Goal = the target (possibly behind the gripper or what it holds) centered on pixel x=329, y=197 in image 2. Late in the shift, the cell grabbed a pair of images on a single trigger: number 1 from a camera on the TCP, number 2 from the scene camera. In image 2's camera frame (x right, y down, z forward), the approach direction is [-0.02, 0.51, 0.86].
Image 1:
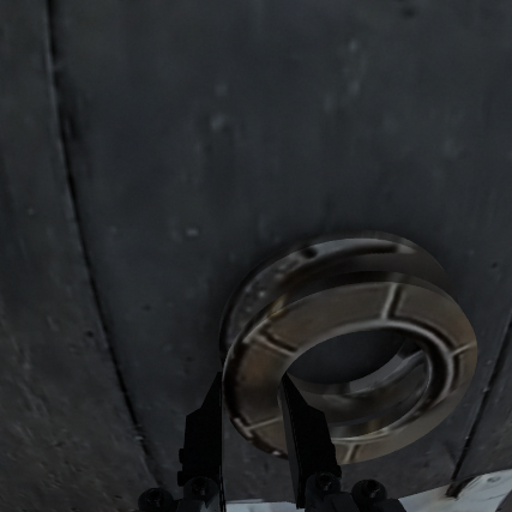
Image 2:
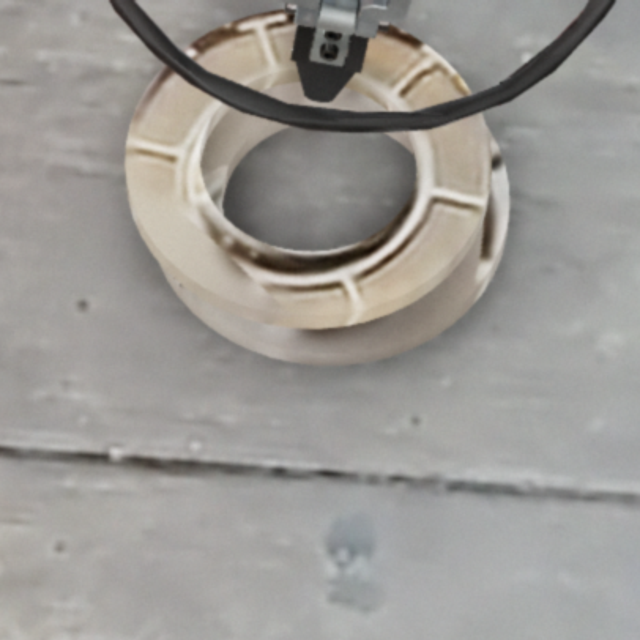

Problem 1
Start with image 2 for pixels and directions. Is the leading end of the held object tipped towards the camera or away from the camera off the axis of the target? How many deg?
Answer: 0°
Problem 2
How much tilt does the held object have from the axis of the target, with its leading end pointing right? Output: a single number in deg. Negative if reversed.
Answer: -1
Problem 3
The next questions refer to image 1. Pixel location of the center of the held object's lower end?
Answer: [352, 378]
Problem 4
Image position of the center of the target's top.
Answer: [344, 345]
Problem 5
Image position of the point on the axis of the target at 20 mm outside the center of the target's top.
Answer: [354, 379]
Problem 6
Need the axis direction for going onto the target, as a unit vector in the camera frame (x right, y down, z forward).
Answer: [-0.16, -0.47, 0.87]
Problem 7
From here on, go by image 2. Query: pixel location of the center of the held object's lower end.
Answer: [308, 172]
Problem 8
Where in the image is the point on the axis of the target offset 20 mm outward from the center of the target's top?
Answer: [329, 159]
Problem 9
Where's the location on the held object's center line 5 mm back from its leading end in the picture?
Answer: [309, 162]
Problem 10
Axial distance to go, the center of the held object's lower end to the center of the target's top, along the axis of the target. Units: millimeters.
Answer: 13.9 mm
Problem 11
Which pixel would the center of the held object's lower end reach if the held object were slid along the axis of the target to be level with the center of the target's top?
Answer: [309, 198]
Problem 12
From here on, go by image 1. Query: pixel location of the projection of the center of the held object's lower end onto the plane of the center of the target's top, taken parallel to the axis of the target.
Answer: [345, 355]
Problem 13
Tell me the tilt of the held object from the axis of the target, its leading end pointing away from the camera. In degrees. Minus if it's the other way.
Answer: 1
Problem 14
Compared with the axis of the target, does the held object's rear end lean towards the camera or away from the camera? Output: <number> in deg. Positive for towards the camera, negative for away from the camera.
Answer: 1
